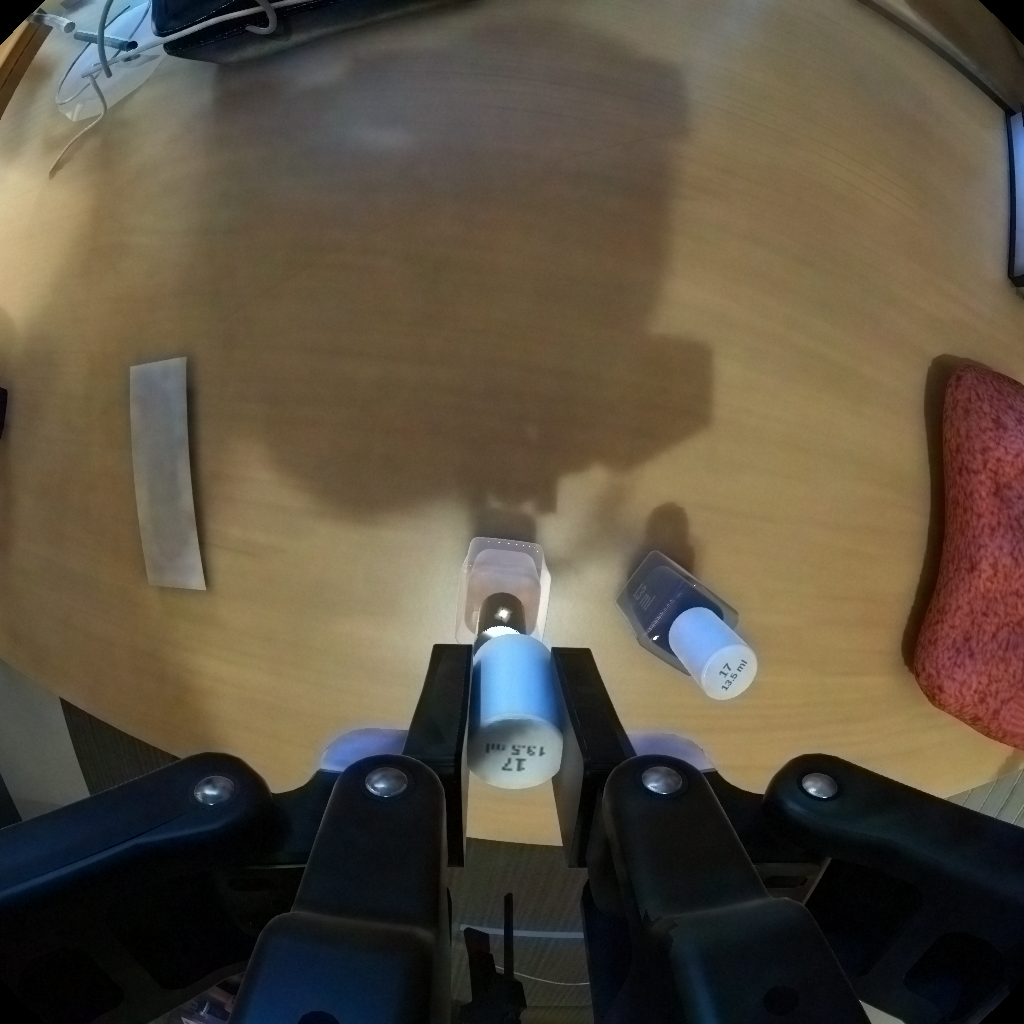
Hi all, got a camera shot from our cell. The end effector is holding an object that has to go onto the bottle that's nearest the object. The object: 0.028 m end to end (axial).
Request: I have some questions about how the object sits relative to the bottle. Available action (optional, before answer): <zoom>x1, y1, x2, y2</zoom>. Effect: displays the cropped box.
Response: <zoom>380, 510, 630, 760</zoom>
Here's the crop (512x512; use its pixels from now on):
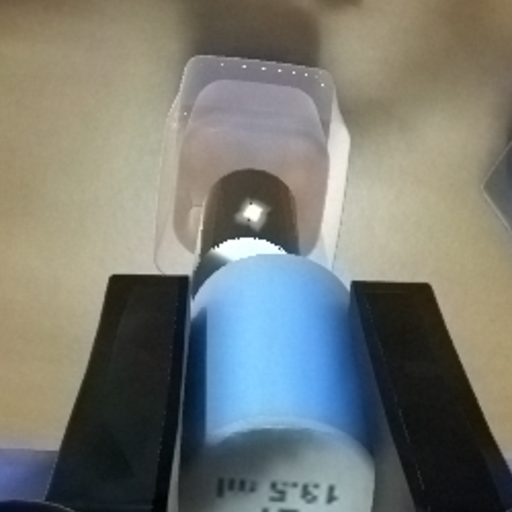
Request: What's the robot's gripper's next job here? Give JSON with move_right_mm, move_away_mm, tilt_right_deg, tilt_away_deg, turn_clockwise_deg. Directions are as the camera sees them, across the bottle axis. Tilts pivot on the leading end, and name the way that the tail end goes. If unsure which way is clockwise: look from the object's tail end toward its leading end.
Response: {"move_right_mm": -2.8, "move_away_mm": 2.5, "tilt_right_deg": 0, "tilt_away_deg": -3, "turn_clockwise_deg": 0}
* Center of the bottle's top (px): x=247, y=290
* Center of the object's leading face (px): x=273, y=326
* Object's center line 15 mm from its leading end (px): x=275, y=411
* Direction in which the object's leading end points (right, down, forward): [-0.01, -0.21, 0.98]
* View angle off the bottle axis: 26°
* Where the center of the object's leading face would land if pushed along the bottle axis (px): x=272, y=271
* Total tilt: 3°
